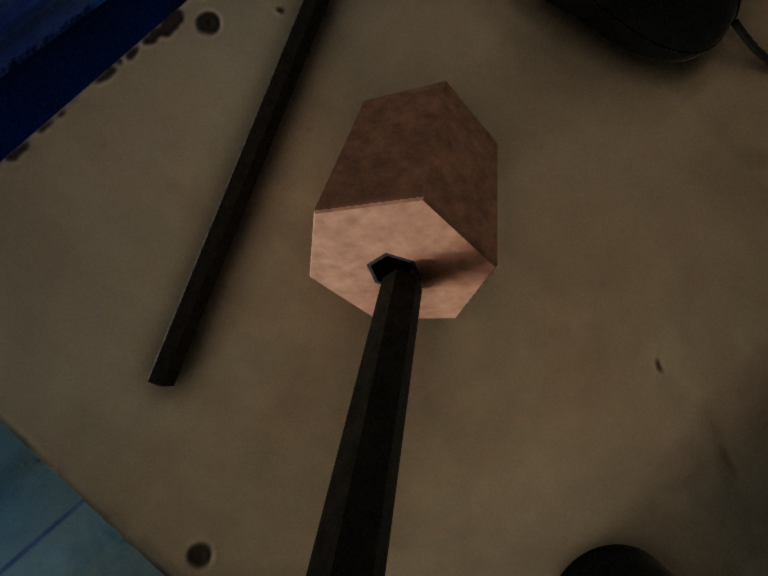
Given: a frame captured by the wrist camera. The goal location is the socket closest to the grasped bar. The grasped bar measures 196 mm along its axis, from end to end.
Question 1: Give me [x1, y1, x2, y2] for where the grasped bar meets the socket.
[320, 210, 520, 410]
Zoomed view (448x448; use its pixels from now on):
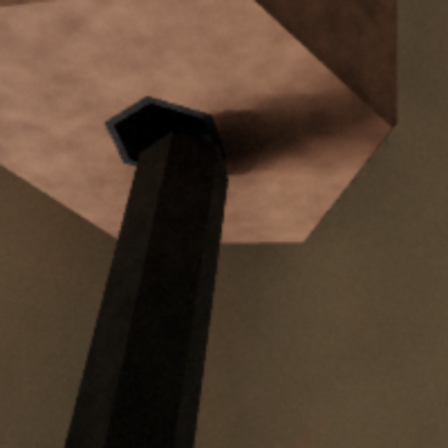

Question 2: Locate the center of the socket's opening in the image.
(165, 140)

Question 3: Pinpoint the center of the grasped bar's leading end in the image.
(184, 166)

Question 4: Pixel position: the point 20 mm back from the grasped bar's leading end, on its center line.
(156, 312)

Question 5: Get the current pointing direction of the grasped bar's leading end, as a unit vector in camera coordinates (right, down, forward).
[0.17, -0.68, 0.72]

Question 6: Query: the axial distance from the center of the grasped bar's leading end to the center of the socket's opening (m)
0.0019

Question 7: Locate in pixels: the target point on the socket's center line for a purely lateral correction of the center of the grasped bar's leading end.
(162, 154)

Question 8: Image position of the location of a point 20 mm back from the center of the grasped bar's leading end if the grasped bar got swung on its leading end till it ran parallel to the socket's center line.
(151, 331)

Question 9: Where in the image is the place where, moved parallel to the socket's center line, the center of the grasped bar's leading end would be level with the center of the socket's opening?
(187, 152)

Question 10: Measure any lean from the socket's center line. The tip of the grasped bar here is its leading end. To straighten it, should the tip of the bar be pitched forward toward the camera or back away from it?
The tip should be pitched forward toward the camera.

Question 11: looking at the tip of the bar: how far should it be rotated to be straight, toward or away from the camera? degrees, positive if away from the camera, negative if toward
-10.4°

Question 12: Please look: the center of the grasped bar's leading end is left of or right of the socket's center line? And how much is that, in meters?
0.0026 m right

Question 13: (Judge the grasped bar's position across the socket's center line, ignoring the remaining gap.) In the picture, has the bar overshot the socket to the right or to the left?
It has overshot to the right.

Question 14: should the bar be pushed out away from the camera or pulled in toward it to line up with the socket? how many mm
pulled in toward the camera, 1.4 mm

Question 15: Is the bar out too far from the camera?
Yes
